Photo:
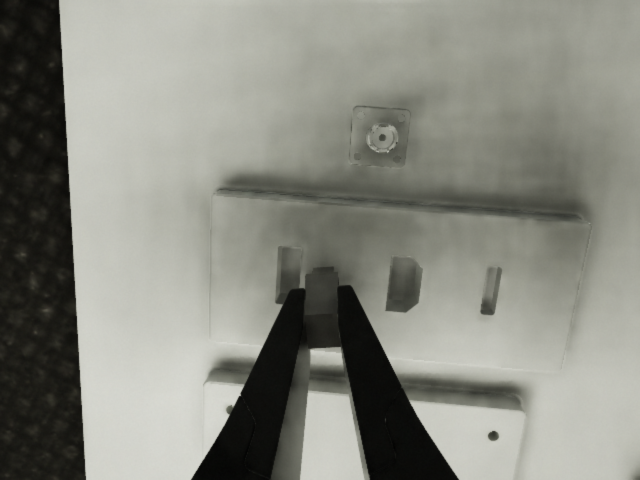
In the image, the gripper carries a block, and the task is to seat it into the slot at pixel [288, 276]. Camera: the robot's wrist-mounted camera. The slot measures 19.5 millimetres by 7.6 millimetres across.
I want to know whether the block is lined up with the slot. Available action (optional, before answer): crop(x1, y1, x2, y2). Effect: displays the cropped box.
crop(280, 190, 450, 360)
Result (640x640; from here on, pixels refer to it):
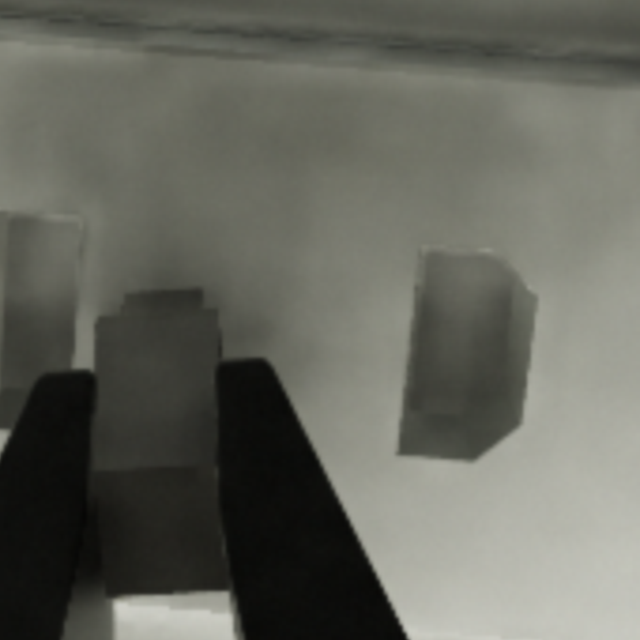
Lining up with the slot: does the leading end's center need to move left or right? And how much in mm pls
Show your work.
Leading end at (172, 394), slot at (31, 324)
Gap along the axis ≈ 2.0 mm
Pushed straight in, it lands at (173, 385)
Its miss has a component of 152.3 px right
Scale that way ≈ 11.72 px/mm
Offset = 152.3 / 11.72 = 13.0 mm
Final answer: 13.0 mm left
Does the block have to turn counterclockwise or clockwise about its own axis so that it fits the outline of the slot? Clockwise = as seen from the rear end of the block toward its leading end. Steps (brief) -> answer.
Across its leading end, its midline runs from (133, 396) to (210, 391)
Matched to the slot, that would run from (133, 390) to (210, 397)
So it's rolled about 9° counterclockwise
Final answer: clockwise
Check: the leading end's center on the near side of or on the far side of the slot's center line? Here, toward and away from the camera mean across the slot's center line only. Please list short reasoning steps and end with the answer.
Leading end at (172, 394), slot at (31, 324)
Gap along the axis ≈ 2.0 mm
Pushed straight in, it lands at (173, 385)
Its miss has a component of 25.2 px to the far side
Scale that way ≈ 11.11 px/mm
Offset = 25.2 / 11.11 = 2.3 mm
Final answer: far side
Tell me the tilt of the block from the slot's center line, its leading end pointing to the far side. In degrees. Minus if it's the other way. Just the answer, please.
-1
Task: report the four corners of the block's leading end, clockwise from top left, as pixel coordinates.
(124, 292), (202, 287), (218, 492), (143, 496)
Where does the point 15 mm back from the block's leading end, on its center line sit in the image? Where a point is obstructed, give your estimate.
(166, 467)
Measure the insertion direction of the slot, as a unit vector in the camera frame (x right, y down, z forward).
[0.05, -0.23, 0.97]
